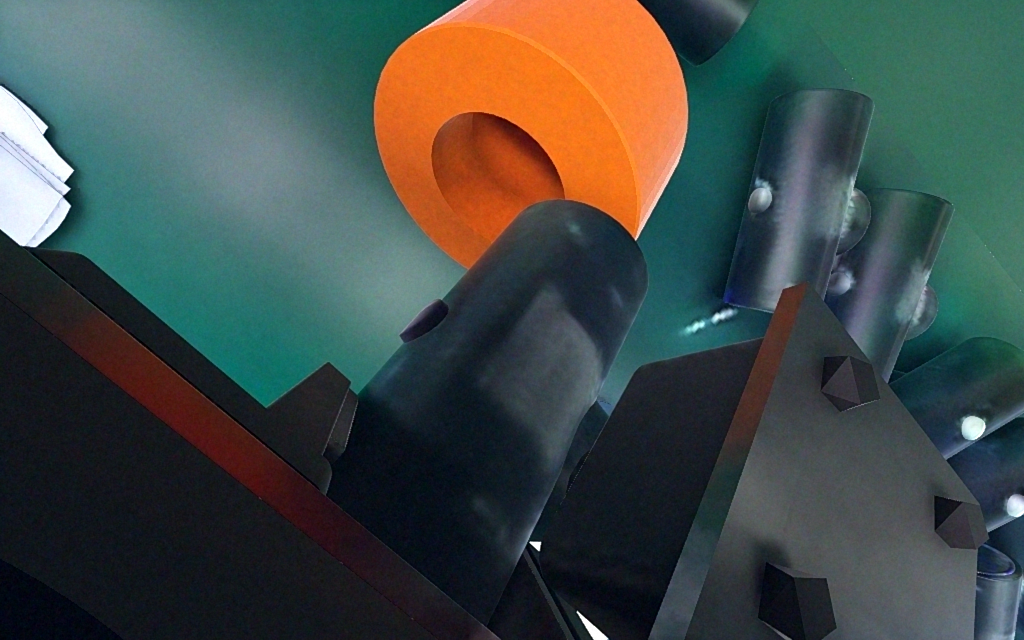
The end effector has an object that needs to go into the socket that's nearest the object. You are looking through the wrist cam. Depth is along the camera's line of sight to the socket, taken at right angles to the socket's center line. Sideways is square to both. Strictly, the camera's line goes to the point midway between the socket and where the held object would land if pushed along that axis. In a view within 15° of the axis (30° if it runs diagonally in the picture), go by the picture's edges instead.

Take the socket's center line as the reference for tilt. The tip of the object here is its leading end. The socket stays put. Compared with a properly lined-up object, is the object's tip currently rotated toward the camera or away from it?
The tip is rotated 4° away from the camera.
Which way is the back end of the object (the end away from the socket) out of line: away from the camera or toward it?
Toward it
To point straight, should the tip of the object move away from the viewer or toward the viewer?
toward
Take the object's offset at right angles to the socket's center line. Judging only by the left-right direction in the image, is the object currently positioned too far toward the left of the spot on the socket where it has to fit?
No
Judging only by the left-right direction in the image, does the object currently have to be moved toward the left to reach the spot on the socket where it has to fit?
Yes
